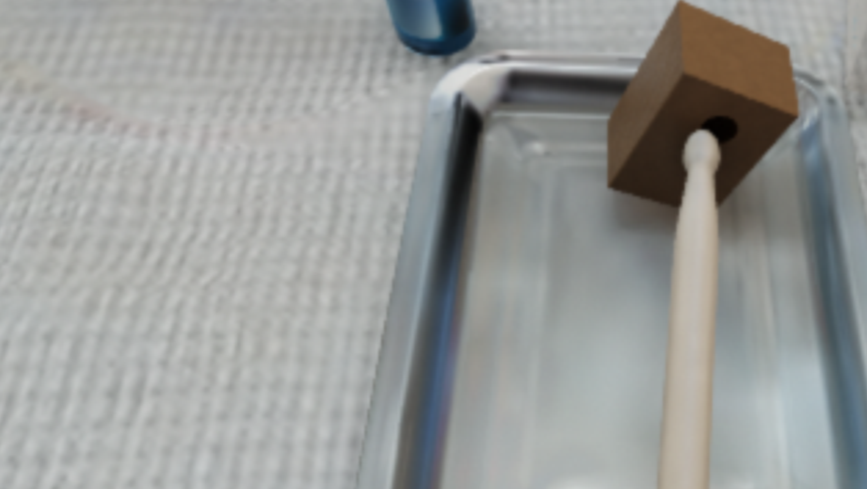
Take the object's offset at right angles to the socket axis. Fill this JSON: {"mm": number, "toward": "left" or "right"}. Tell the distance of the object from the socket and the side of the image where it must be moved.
{"mm": 6.2, "toward": "right"}
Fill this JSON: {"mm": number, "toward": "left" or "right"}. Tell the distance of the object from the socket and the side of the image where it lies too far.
{"mm": 6.2, "toward": "left"}
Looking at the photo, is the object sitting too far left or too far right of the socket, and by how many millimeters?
Too far left, 6.2 mm
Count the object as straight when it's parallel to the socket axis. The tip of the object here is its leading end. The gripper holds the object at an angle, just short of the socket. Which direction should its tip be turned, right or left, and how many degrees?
Left, 6 degrees
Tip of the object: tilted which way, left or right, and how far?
6° to the right
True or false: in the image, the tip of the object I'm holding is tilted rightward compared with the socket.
True
